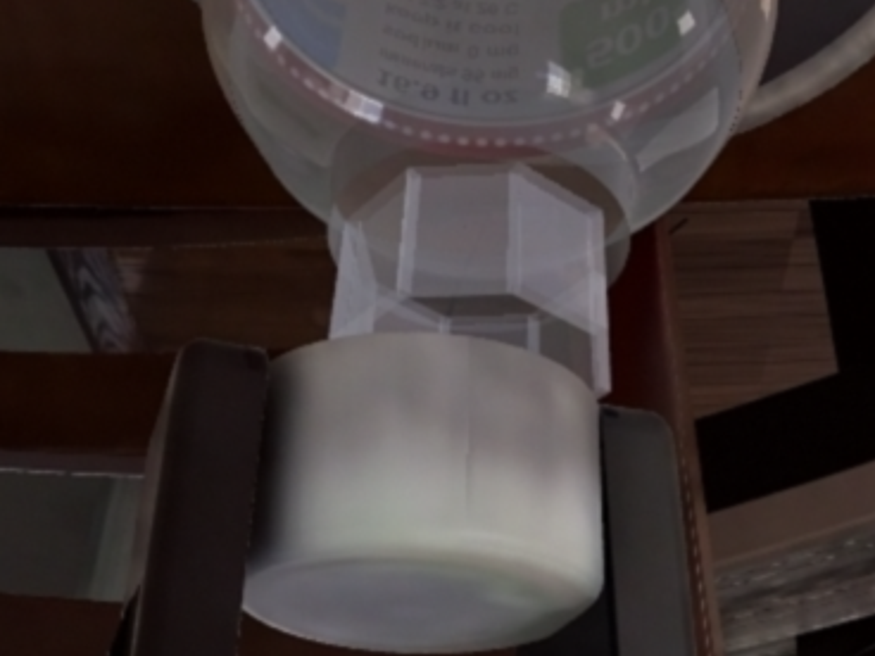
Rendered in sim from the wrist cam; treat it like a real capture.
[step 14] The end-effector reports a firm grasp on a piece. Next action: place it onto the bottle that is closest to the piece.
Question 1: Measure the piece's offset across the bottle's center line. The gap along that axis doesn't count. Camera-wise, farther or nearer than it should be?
Farther
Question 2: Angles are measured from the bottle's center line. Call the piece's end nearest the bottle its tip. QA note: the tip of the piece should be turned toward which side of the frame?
Right
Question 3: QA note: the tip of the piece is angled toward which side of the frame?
Left
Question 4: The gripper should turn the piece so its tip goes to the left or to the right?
So the tip goes to the right.
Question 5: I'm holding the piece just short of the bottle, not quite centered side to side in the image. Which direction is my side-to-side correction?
Rightward.
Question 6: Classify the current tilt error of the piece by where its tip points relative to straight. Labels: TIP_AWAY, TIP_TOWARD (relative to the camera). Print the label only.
TIP_TOWARD
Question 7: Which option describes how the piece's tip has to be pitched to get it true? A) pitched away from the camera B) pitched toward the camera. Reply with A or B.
A
